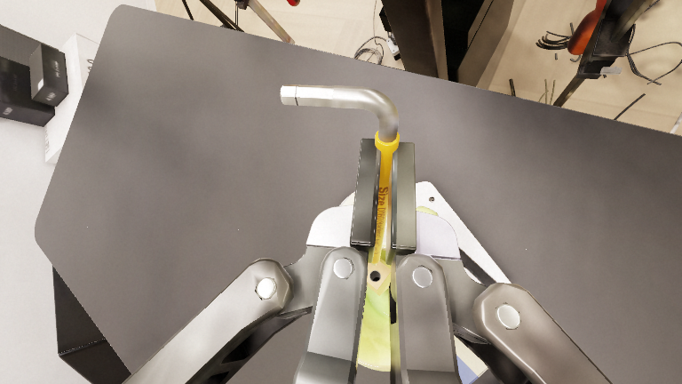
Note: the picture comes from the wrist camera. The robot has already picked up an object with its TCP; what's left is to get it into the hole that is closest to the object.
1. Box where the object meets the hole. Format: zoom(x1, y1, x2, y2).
zoom(340, 230, 440, 330)
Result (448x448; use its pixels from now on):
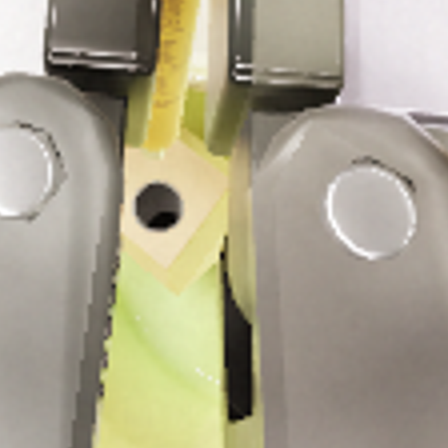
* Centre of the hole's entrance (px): [157, 206]
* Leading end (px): [153, 148]
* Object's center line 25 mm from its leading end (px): [157, 101]
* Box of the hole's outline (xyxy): [134, 183, 181, 230]
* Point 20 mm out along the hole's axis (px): [148, 179]
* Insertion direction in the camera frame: [0.19, 0.49, 0.85]
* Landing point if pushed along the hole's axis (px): [162, 178]

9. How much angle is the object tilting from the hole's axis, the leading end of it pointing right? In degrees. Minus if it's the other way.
-6

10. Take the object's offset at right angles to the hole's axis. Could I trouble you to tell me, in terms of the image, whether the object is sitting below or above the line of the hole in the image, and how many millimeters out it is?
Above, 5.0 mm

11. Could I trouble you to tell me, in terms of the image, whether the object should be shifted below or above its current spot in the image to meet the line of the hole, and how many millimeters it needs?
Below, 5.0 mm

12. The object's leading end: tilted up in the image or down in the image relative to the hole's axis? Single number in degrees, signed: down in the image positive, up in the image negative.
1
